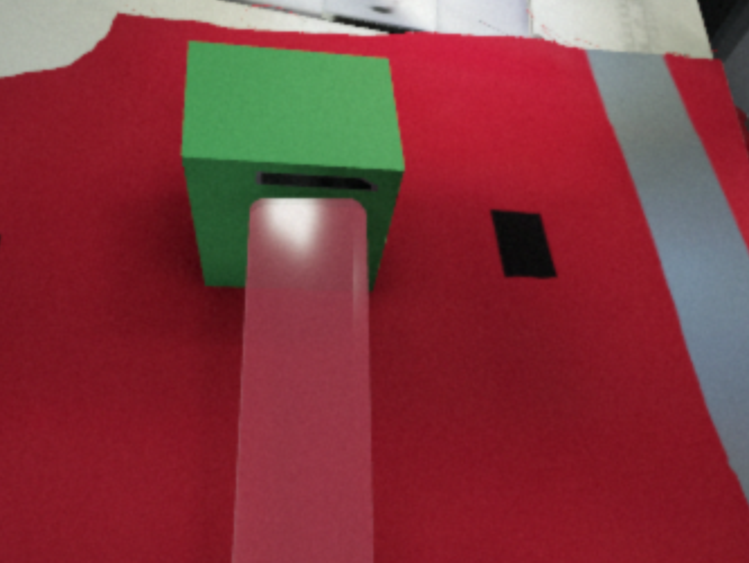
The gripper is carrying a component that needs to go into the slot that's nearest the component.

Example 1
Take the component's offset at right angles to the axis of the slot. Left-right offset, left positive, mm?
3.2 mm
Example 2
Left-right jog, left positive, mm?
-3.2 mm
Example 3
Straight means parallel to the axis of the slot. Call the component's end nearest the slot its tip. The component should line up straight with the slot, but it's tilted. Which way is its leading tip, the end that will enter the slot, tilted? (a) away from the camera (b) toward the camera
b
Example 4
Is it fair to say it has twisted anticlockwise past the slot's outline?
Yes
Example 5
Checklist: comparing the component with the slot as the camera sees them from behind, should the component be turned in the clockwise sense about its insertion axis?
Yes
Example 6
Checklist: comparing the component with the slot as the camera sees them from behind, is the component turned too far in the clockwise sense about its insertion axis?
No
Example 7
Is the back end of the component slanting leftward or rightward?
It slants leftward.
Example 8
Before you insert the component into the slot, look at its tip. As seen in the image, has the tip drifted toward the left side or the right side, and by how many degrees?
The right side, 3 degrees
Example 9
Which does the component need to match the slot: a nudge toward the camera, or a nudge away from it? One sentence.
It needs a nudge away from the camera.
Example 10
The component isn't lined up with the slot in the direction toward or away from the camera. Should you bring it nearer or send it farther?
Farther
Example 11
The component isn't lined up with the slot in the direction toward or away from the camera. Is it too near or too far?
Too near
